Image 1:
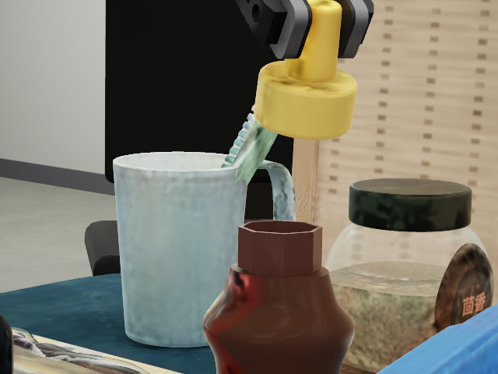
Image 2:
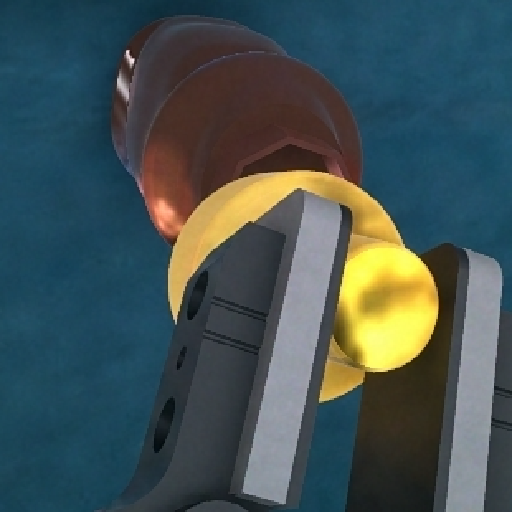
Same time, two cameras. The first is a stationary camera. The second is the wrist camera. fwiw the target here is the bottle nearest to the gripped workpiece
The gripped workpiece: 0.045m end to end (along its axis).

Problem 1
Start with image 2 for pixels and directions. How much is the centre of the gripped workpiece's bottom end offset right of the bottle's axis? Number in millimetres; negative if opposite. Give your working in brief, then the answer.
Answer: Leading end at (269, 279), bottle at (290, 209)
Gap along the axis ≈ 35.9 mm
Pushed straight on, it lands at (230, 220)
Its miss has a component of 60.1 px left
Scale that way ≈ 4.82 px/mm
Offset = 60.1 / 4.82 = 12.5 mm
Answer: -12.5
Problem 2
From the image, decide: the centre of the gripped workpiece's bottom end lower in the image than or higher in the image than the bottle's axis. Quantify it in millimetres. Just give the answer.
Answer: Lower, 1.7 mm
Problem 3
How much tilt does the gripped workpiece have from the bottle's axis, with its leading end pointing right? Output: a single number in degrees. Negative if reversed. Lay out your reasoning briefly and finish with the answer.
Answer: Leading end at (269, 279)
30 mm back along its center line: (338, 296)
If it were straight, that would be at (317, 350)
The difference has a component of 22.0 px right
At about 7.0 px/mm, that's 22.0 / 7.0 = 3.1 mm
Its back end leans asin(3.1 / 30) = 6° that way, so its leading end points left
Answer: -6
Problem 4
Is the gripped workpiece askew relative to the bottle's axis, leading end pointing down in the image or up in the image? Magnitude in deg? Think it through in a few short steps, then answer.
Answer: Leading end at (269, 279)
30 mm back along its center line: (338, 296)
If it were straight, that would be at (317, 350)
The difference has a component of 49.2 px up in the image
At about 6.76 px/mm, that's 49.2 / 6.76 = 7.3 mm
Its back end leans asin(7.3 / 30) = 14° that way, so its leading end points down in the image
Answer: Down, 14°
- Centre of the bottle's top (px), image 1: (280, 226)
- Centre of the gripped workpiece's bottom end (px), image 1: (301, 123)
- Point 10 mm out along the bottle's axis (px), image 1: (281, 198)
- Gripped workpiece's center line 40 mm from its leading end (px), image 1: (317, 16)
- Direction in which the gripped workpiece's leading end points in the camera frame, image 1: [-0.12, 0.92, 0.38]
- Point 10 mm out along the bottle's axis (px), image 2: (303, 222)
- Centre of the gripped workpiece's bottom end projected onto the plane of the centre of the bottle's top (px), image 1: (299, 221)
